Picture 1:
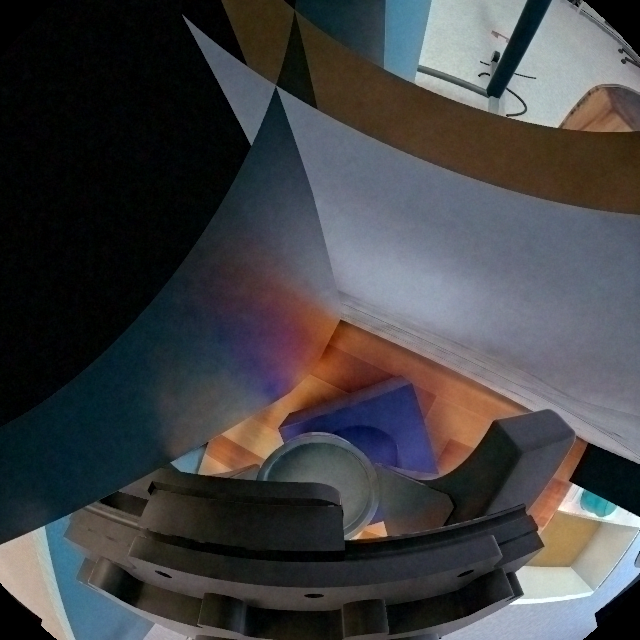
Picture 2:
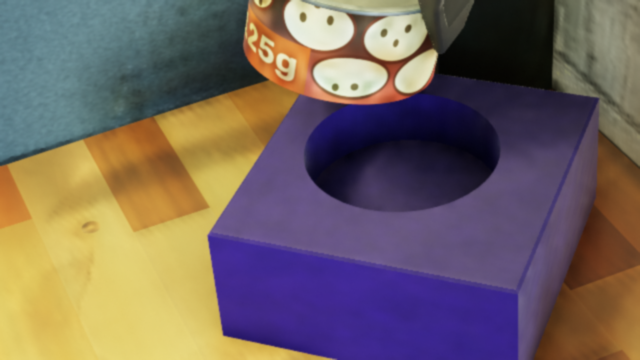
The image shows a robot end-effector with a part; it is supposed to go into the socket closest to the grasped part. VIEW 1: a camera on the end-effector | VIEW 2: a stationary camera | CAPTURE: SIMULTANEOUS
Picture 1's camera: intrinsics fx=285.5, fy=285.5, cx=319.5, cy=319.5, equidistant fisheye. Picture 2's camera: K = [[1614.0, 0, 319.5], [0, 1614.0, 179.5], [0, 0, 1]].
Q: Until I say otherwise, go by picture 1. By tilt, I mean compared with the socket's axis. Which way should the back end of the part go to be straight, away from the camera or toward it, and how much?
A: Away from the camera, 13 degrees.
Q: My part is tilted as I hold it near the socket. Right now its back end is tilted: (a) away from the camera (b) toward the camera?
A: b
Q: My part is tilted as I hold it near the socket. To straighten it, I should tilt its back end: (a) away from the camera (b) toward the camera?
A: a
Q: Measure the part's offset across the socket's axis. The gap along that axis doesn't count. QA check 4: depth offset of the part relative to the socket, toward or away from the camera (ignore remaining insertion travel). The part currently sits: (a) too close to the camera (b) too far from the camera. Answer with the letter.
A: a
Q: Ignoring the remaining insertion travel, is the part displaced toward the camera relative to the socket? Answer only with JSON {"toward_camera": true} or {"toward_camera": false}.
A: {"toward_camera": true}
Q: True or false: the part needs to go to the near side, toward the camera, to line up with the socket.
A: False
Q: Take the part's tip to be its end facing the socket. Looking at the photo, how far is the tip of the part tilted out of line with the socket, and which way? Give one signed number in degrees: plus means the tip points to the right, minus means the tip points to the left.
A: -5°
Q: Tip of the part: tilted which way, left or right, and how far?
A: 5° to the left
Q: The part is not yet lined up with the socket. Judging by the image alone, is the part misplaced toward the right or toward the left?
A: Toward the left
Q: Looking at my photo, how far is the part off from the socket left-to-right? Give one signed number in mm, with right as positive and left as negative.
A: -26.2 mm
